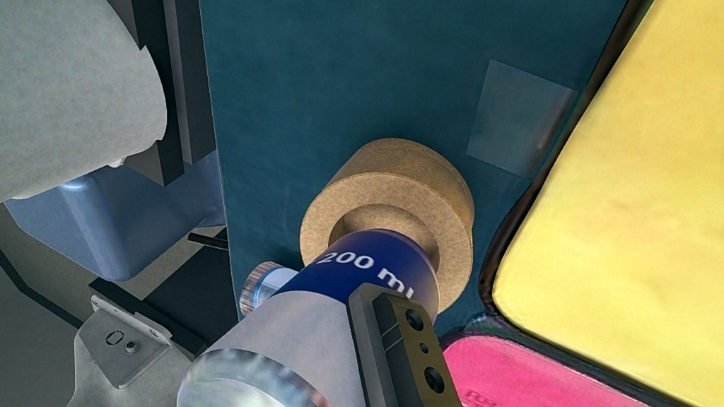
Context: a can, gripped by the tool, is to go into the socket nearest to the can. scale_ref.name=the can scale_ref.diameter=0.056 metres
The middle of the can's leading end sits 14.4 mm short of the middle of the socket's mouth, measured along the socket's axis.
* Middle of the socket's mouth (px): (382, 255)

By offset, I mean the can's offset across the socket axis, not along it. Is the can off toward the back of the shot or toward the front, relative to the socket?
Toward the back
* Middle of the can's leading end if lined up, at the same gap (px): (376, 271)
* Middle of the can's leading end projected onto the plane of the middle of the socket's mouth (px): (390, 261)
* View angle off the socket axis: 32.8°
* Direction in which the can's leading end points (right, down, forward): [0.38, -0.28, 0.88]
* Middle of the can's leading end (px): (385, 277)
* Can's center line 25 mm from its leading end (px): (365, 304)

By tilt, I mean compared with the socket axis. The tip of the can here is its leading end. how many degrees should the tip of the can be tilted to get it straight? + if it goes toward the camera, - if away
+3.5°

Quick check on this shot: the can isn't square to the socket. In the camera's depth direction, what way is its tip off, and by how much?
Away from the camera, 3.5°
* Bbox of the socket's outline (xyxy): [327, 204, 439, 301]
